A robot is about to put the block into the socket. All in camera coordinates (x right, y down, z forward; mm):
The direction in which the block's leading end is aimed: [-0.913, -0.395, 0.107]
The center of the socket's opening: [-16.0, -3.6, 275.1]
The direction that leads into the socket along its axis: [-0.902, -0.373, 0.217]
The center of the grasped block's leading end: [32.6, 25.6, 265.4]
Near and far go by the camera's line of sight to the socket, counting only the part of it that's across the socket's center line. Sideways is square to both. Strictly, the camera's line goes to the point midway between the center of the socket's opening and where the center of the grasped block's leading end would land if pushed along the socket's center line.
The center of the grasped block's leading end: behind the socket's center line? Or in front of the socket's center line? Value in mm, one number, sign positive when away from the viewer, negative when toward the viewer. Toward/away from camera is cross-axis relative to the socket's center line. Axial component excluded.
2.8
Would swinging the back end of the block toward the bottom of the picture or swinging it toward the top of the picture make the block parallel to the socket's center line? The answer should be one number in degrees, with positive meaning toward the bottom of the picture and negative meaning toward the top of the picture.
-0.7
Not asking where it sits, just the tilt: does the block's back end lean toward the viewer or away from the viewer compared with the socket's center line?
away
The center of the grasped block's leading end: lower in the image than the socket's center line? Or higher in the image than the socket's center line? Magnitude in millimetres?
8.4 mm lower
